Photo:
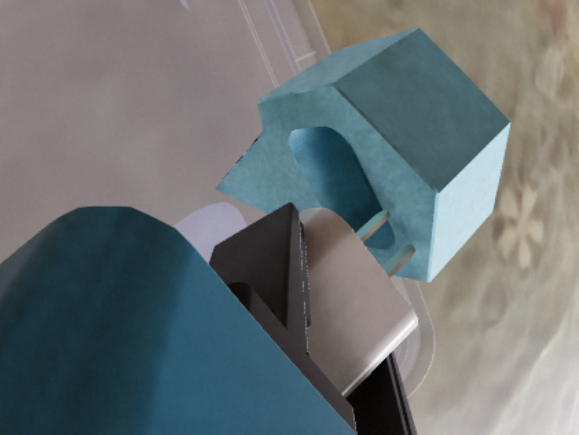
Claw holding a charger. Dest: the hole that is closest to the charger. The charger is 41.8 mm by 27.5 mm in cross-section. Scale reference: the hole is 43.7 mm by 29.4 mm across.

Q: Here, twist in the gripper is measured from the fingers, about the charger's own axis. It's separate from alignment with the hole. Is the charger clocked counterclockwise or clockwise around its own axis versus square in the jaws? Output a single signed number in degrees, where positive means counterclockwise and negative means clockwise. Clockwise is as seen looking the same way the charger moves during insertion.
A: 12
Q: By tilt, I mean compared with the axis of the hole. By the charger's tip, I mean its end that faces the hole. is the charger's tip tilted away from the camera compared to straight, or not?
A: no
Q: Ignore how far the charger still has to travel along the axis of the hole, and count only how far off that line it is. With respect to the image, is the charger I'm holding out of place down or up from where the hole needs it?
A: down
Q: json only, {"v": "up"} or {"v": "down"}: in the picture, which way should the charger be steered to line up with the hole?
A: {"v": "up"}
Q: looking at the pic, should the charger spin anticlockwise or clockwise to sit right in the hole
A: clockwise
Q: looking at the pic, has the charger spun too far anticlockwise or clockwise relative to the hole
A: anticlockwise
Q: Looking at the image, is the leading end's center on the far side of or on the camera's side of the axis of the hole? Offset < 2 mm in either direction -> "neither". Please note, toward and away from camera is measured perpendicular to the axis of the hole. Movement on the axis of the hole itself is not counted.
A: Camera's side
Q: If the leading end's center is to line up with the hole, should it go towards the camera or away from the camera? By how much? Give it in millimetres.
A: 11.7 mm away
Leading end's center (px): (400, 229)
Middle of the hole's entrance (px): (341, 190)
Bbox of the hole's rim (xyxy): [289, 126, 394, 249]
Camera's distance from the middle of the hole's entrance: 16.5 cm
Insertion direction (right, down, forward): [0.64, -0.64, 0.44]
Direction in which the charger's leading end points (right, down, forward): [0.70, -0.67, 0.26]
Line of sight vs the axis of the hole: 59 degrees
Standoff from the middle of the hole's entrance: 1.3 mm
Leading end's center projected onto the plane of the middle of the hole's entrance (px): (402, 226)
